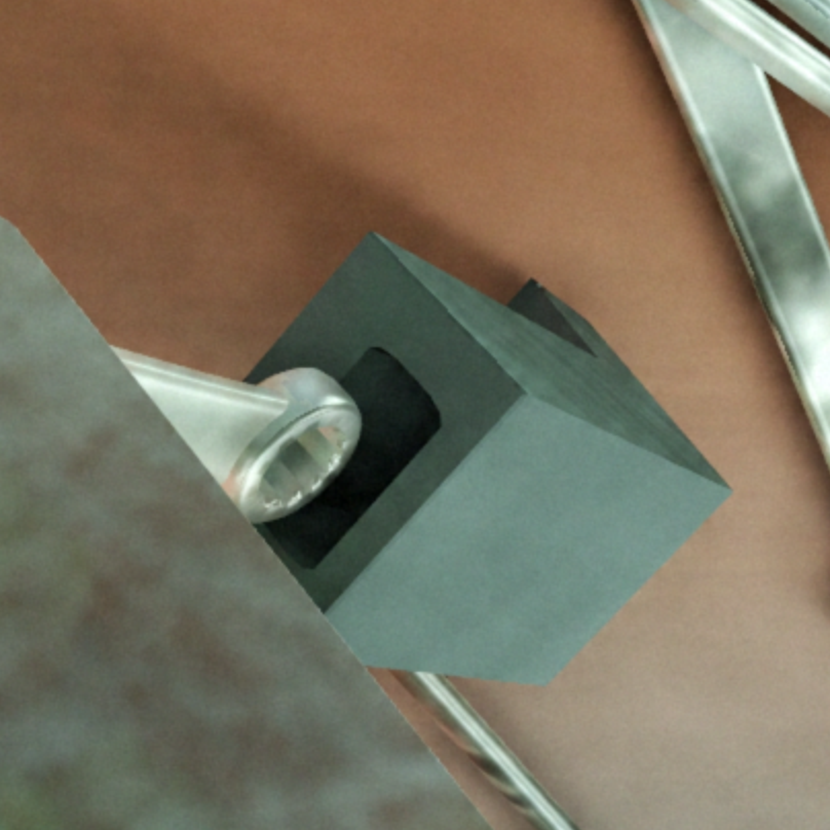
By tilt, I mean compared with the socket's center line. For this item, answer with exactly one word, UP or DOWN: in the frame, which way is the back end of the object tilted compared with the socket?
DOWN
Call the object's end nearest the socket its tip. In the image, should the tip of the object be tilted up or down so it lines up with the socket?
down
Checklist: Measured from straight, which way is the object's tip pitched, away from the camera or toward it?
The tip is pitched 5° away from the camera.
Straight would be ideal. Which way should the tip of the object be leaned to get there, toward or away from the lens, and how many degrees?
Toward the lens, 5°
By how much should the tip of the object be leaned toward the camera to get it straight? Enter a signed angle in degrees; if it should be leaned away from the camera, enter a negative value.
5°
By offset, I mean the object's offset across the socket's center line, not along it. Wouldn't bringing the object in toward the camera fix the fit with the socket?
Yes
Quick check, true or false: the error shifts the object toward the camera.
False
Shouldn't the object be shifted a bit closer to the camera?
Yes
